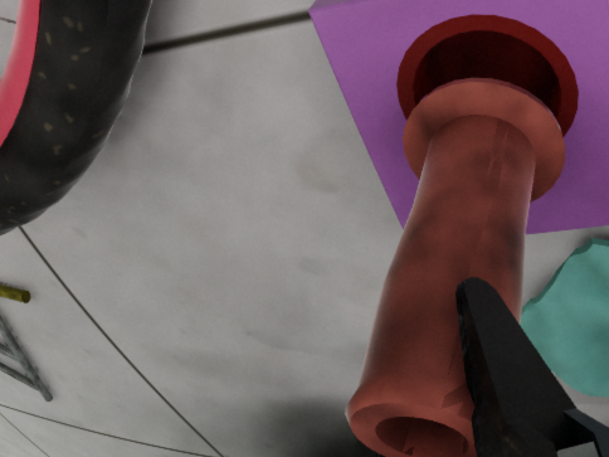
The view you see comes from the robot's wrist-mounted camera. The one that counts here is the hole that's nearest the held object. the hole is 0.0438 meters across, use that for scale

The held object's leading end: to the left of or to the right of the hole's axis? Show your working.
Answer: Leading end at (484, 144), hole at (486, 96)
Gap along the axis ≈ 22.1 mm
Pushed straight in, it lands at (493, 98)
Its miss has a component of 7.4 px to the right
Scale that way ≈ 3.41 px/mm
Offset = 7.4 / 3.41 = 2.2 mm
Answer: right
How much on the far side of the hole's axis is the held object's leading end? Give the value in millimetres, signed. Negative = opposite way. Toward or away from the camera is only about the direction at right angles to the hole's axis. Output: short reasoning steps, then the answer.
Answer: Leading end at (484, 144), hole at (486, 96)
Gap along the axis ≈ 22.1 mm
Pushed straight in, it lands at (493, 98)
Its miss has a component of 0.2 px further from the camera
Scale that way ≈ 2.8 px/mm
Offset = 0.2 / 2.8 = 0.1 mm
Answer: 0.1
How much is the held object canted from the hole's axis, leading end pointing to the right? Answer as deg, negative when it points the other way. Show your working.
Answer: Leading end at (484, 144)
50 mm back along its center line: (454, 288)
If it were straight, that would be at (455, 289)
The difference has a component of 1.8 px to the left
At about 4.78 px/mm, that's 1.8 / 4.78 = 0.4 mm
Its tail end leans asin(0.4 / 50) = 0° that way
Answer: 0
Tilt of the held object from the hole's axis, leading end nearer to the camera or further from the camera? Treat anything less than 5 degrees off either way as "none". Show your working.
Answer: If it were straight, the held object would be seen about 39° from end-on
It's seen about 39° from end-on
Its tail end leans 39 - 39 = 0°
Answer: none
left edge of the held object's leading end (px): (406, 127)
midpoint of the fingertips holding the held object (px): (424, 309)
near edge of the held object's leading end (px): (498, 78)
